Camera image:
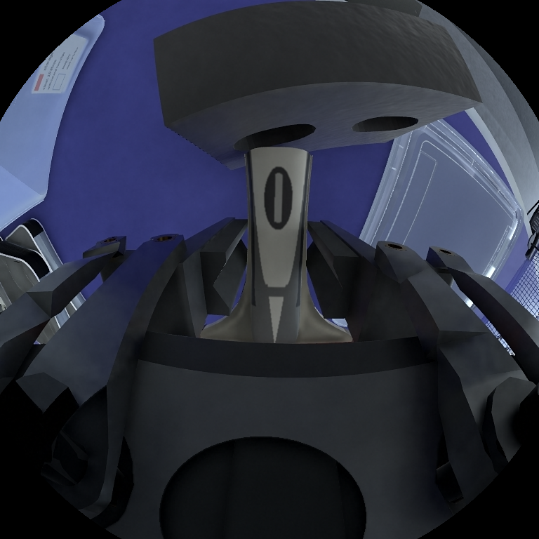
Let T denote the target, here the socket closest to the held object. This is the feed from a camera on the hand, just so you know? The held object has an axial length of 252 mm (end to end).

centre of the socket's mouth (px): (274, 137)
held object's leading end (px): (278, 155)
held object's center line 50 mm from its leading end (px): (277, 249)
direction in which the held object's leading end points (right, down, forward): [0.02, -0.99, -0.15]
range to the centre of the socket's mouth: 10.4 cm
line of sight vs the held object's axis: 68 deg
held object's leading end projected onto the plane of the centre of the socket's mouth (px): (275, 144)
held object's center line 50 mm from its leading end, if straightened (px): (300, 245)

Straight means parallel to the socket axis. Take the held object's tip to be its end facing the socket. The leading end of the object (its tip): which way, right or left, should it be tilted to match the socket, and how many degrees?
Left, 14°

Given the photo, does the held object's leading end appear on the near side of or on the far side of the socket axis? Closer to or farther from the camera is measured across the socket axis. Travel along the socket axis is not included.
far side

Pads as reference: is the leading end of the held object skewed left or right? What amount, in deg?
left, 1 deg

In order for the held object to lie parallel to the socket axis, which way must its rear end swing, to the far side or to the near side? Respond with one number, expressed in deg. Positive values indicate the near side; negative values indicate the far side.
-11

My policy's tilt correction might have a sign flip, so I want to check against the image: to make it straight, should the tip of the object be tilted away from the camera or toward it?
The tip should be tilted toward the camera.
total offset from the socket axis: 13.3 mm
